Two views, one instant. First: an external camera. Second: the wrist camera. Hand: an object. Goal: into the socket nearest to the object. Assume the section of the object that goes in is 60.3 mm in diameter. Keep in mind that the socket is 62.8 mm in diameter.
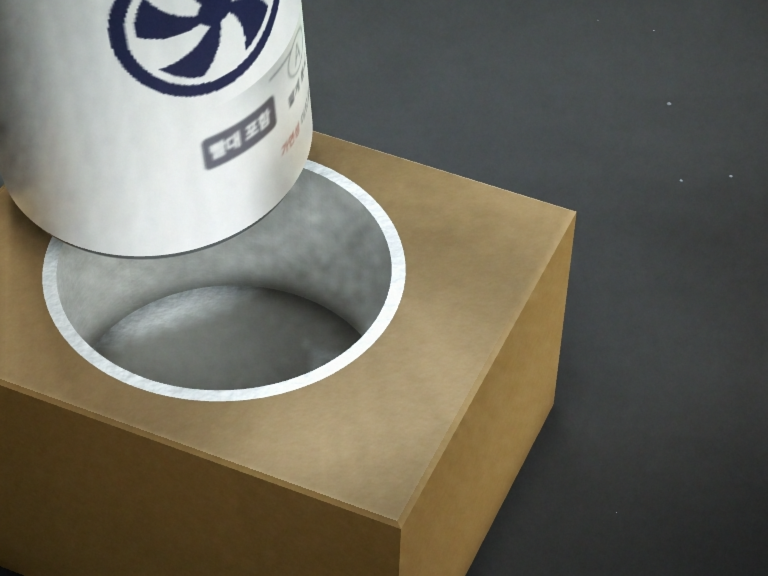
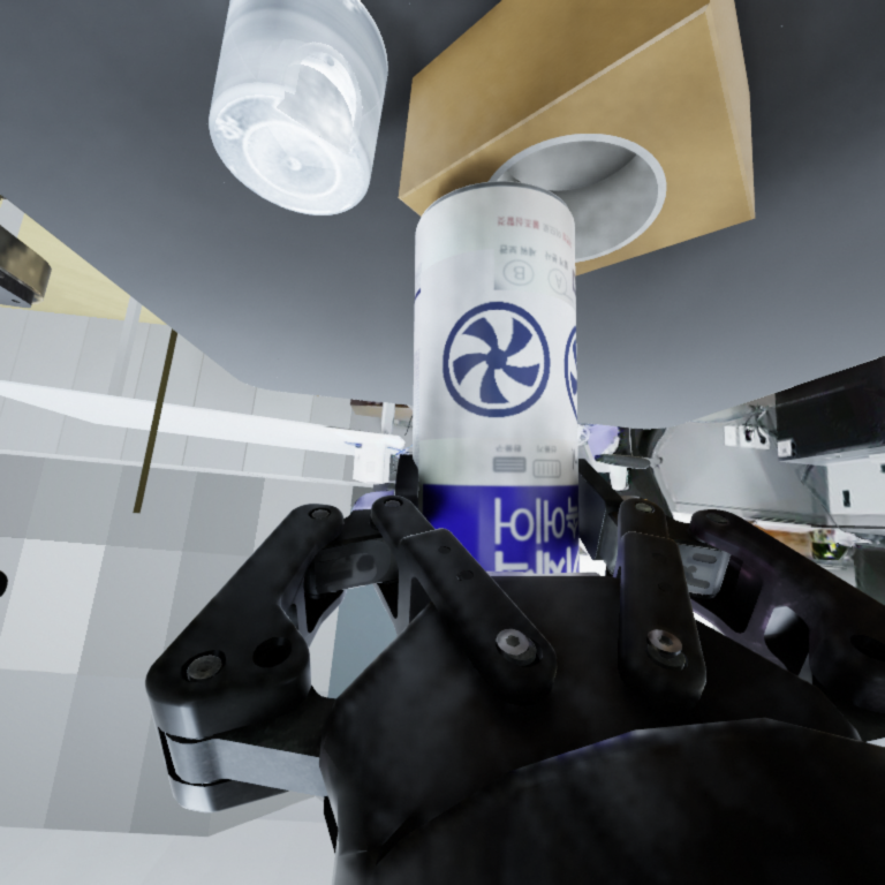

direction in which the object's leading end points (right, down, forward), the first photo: [0.04, 0.62, 0.78]
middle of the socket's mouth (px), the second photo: (567, 211)
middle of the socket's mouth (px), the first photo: (224, 266)
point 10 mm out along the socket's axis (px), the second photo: (566, 235)
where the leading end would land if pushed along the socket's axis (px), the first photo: (159, 179)

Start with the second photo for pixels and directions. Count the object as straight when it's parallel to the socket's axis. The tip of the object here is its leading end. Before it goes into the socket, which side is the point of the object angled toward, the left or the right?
It's angled toward the left.

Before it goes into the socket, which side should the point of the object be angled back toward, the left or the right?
It should be angled back toward the right.
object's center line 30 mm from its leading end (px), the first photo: (137, 33)
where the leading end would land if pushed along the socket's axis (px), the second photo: (494, 210)
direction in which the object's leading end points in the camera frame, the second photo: [0.01, -1.00, 0.07]
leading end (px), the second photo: (493, 231)
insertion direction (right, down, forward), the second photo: [0.09, -0.98, 0.17]

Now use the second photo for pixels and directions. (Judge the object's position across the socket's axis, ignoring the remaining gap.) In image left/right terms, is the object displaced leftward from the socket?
Yes

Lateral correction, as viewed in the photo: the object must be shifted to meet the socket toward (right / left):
Right
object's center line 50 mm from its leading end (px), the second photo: (493, 357)
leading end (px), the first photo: (157, 144)

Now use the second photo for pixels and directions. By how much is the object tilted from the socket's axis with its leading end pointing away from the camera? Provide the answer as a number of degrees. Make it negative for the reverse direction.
-6.5

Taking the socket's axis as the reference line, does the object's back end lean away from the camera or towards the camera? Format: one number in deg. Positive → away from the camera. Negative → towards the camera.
+6.5

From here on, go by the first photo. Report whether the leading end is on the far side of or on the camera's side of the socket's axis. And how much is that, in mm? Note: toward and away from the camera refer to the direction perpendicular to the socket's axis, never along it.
far side, 25.3 mm
